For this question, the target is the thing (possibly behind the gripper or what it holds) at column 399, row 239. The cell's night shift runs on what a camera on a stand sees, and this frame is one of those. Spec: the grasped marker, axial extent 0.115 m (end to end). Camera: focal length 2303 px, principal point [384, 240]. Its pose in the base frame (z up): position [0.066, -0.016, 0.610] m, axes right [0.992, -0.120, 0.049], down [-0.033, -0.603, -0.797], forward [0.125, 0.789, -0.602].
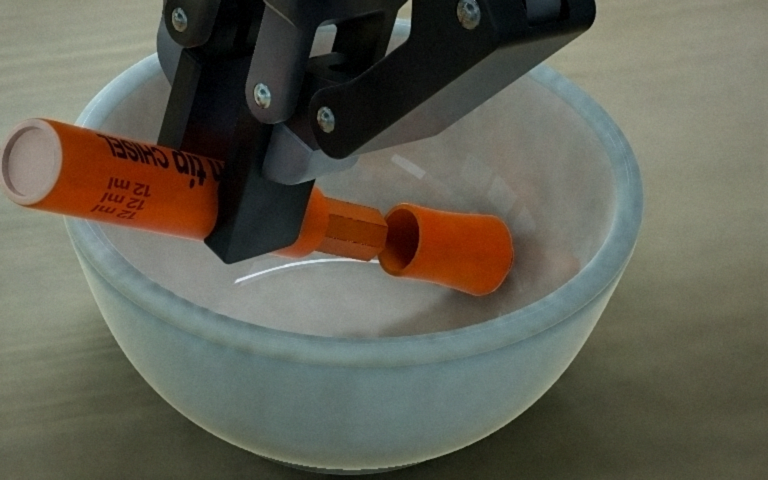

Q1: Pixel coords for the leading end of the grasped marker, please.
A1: [365, 234]
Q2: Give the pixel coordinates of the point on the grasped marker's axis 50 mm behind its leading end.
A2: [234, 205]
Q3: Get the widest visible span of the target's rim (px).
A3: 63 px
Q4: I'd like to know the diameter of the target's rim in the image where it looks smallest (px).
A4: 39 px
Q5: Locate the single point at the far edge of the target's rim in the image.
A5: [379, 236]
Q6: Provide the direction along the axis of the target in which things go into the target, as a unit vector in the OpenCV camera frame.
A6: [0.78, 0.14, 0.61]
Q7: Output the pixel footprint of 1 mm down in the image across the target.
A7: 4.2
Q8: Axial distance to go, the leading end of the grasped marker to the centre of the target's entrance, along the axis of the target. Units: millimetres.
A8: 6 mm
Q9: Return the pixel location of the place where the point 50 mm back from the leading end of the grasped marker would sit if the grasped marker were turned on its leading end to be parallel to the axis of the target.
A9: [189, 201]
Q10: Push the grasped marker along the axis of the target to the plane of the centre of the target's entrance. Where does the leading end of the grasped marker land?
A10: [383, 237]
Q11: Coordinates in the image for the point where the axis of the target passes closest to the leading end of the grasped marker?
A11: [380, 236]
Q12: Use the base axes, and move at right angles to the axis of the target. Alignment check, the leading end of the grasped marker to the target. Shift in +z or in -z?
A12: +z
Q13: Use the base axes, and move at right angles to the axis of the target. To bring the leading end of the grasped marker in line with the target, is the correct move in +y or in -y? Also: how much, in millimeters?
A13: -y, 5 mm
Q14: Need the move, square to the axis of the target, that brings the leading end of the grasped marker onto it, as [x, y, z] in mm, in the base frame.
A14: [3.1, -4.6, 2.7]
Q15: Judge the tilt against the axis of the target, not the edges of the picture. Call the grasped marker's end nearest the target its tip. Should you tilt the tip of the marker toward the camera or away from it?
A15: toward
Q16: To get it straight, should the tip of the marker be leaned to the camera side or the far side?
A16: Lean it 17° to the camera side.
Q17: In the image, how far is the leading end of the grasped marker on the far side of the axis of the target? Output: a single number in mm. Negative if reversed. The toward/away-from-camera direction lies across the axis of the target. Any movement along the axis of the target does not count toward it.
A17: 6
